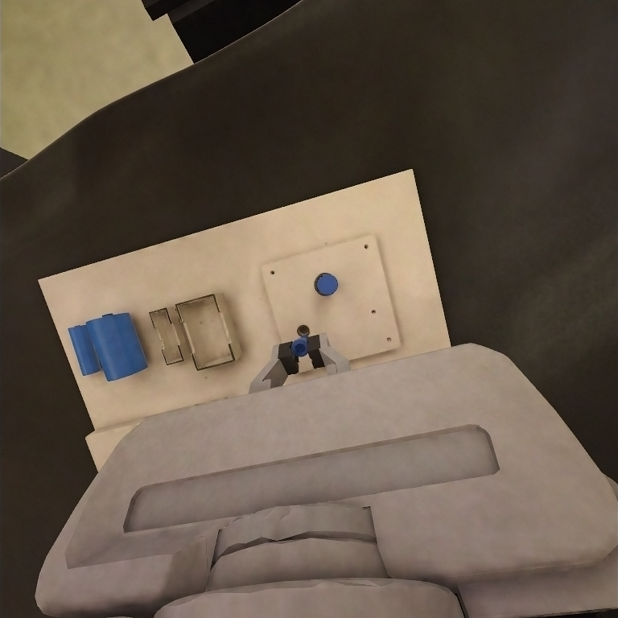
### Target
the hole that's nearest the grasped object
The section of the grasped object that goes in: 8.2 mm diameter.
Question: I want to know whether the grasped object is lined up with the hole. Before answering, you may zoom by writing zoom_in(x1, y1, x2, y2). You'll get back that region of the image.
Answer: zoom_in(270, 300, 370, 400)
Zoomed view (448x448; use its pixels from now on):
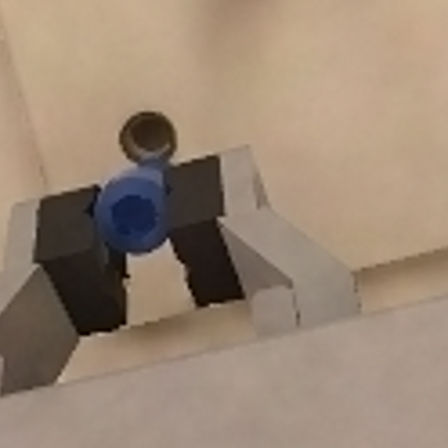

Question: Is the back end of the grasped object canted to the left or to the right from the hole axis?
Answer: left

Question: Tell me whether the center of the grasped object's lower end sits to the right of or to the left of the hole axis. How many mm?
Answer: 3.2 mm right

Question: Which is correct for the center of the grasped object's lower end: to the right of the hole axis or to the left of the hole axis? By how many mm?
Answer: 3.2 mm right

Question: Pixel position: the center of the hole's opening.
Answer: (148, 139)

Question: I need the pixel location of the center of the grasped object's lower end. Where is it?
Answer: (156, 178)

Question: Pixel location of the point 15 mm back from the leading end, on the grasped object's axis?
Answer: (144, 196)

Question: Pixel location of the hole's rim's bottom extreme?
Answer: (148, 160)

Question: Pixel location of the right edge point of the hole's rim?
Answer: (169, 139)

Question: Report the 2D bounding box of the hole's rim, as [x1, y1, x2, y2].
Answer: [127, 118, 169, 159]

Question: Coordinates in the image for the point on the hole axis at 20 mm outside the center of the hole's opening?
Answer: (142, 159)

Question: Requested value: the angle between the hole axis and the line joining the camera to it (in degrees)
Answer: 12.0

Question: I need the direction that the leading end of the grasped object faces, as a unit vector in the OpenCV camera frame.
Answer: [0.11, -0.08, 0.99]

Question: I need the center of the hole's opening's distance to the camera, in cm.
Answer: 22.4 cm

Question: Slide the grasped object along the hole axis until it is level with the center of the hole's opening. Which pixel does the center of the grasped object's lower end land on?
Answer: (163, 142)

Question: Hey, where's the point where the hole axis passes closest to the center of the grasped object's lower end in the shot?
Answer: (138, 173)
